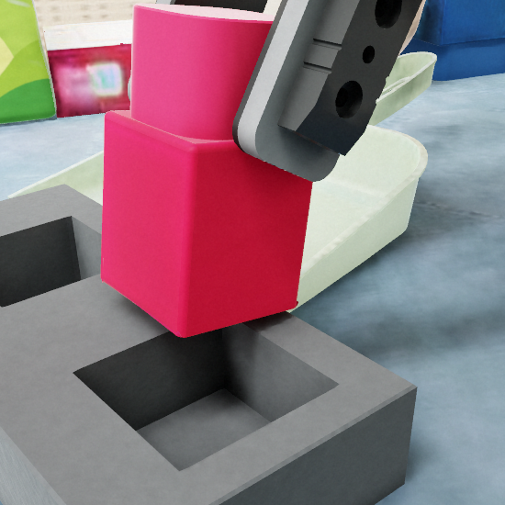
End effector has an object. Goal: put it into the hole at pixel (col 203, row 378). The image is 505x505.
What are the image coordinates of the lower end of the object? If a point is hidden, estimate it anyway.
[198, 294]
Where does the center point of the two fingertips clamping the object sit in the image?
[231, 110]
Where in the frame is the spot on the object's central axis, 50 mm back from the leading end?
[215, 56]
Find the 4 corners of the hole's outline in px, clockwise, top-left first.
[71, 372], [220, 309], [340, 384], [180, 472]
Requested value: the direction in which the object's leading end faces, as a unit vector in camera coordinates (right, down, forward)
[-0.09, 0.89, 0.44]
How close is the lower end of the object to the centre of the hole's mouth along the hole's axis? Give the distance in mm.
4 mm
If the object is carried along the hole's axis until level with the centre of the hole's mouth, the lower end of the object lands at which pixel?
[199, 310]
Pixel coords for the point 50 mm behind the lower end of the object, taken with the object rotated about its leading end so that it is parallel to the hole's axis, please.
[185, 59]
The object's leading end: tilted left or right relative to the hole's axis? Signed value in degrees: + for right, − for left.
-7
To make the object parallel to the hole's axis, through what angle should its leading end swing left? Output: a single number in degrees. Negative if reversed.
-7
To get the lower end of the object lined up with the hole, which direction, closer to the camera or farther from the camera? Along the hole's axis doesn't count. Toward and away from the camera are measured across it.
closer
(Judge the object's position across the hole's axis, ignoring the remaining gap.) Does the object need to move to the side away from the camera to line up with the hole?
No
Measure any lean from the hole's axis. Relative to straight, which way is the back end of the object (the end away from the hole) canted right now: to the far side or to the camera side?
Far side
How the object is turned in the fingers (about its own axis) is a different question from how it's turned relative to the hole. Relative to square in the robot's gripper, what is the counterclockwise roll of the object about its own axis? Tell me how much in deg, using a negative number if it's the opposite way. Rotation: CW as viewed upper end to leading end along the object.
1
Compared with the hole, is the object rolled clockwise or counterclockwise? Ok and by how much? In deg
0°
